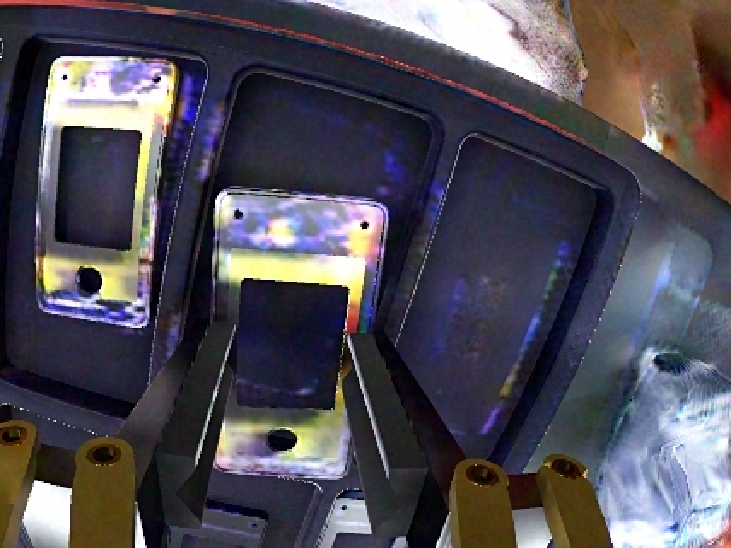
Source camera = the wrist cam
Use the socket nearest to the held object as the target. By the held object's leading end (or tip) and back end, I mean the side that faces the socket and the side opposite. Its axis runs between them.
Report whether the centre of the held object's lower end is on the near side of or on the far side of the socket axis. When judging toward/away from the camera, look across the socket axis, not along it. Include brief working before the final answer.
Leading end at (289, 347), socket at (290, 290)
Gap along the axis ≈ 18.5 mm
Pushed straight in, it lands at (289, 326)
Its miss has a component of 36.1 px to the far side
Scale that way ≈ 2.55 px/mm
Offset = 36.1 / 2.55 = 14.2 mm
Answer: Far side
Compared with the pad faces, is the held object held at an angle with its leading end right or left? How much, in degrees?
0 degrees
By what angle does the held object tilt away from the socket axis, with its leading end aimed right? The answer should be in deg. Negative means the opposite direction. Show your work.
Leading end at (289, 347)
10 mm back along its center line: (289, 361)
If it were straight, that would be at (289, 361)
The difference has a component of 0.2 px left
At about 3.17 px/mm, that's 0.2 / 3.17 = 0.1 mm
Its back end leans asin(0.1 / 10) = 1° that way, so its leading end points right
Answer: 1
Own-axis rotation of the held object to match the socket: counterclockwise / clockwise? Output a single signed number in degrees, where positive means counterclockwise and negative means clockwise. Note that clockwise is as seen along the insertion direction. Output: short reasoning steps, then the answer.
Across its leading end, its midline runs from (212, 341) to (365, 352)
Matched to the socket, that would run from (214, 329) to (363, 364)
So it's rolled about 9° counterclockwise
Answer: -9
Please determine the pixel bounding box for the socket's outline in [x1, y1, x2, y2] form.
[161, 57, 452, 466]
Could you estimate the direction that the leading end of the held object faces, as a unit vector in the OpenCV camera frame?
[-0.06, -0.30, 0.95]
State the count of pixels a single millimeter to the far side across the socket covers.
2.6
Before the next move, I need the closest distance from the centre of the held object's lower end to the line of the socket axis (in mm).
14.2
